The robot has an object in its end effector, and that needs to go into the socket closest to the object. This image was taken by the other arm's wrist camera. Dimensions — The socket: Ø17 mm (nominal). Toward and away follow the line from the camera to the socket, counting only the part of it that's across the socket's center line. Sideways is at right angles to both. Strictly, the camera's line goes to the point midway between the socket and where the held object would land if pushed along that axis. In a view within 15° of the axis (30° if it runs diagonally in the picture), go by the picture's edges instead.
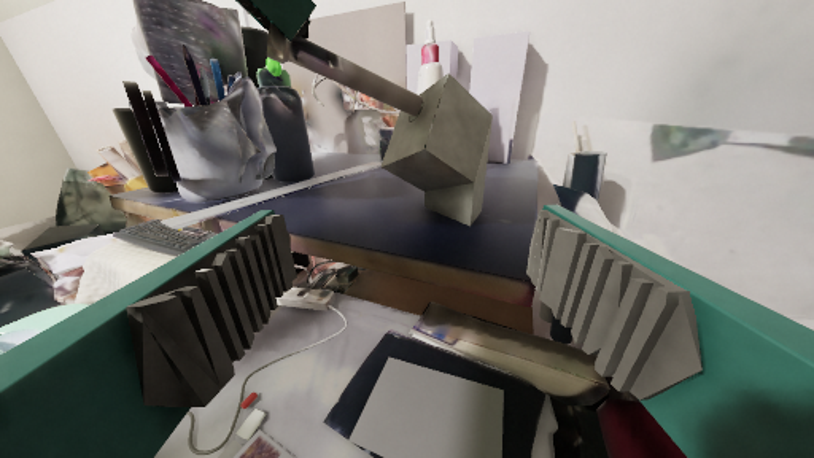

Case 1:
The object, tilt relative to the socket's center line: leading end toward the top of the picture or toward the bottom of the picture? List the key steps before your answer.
Leading end at (417, 106)
50 mm back along its center line: (358, 78)
If it were straight, that would be at (363, 64)
The difference has a component of 14.9 px toward the bottom of the picture
At about 1.52 px/mm, that's 14.9 / 1.52 = 9.8 mm
Its rear end leans asin(9.8 / 50) = 11° that way, so its leading end points toward the top of the picture
Answer: up
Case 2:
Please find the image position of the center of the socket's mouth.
(415, 111)
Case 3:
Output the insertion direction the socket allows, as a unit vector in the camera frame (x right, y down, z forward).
[0.78, 0.34, 0.52]
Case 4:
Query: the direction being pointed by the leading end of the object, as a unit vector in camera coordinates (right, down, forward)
[0.86, 0.16, 0.48]
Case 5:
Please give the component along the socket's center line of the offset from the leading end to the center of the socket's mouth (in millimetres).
4.4 mm
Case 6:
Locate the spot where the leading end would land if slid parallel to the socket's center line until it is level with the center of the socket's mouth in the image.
(421, 109)
